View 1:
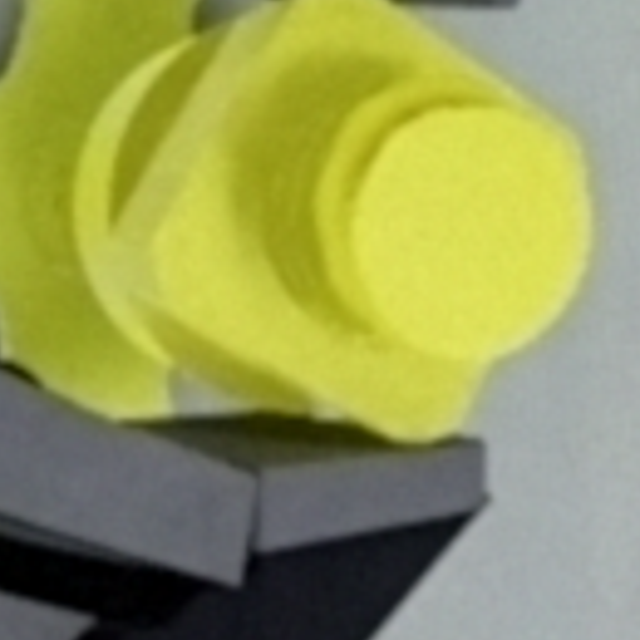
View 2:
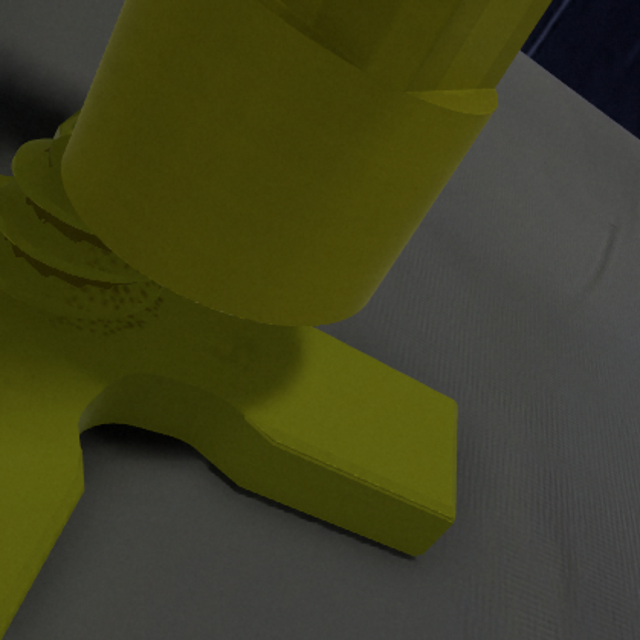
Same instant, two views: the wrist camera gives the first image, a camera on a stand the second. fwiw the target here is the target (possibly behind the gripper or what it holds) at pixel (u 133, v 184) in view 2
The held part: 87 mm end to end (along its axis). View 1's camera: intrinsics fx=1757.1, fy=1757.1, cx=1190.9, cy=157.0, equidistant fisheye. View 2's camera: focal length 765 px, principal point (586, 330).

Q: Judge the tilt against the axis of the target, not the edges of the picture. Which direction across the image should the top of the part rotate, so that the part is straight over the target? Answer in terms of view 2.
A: Right
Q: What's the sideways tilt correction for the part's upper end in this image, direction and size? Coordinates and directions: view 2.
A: Right, 4°
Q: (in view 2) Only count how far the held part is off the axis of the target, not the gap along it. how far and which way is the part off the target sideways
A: 13 mm right
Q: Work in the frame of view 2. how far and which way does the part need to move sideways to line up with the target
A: 13 mm left
